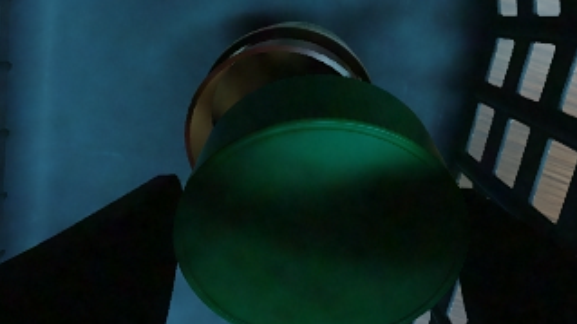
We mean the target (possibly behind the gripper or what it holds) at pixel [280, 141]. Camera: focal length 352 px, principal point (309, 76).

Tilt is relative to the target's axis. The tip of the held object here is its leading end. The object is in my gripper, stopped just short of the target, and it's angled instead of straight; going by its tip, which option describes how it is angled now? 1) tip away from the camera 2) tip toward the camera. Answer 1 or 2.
2
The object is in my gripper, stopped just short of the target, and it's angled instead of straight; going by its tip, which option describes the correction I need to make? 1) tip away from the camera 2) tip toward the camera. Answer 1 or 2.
1
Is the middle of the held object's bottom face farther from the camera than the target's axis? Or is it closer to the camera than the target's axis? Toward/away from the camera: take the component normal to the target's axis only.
farther
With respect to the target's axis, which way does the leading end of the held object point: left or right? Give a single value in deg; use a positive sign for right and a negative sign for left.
-3.0
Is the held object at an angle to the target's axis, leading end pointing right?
no
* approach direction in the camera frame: [0.03, -0.19, 0.98]
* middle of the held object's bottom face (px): (318, 184)
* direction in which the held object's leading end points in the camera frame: [0.00, -0.36, 0.93]
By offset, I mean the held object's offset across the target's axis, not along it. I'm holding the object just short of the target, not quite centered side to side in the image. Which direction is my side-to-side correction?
Leftward.
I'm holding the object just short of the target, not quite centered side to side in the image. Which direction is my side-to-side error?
Rightward.
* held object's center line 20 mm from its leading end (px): (320, 240)
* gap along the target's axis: 8.0 mm
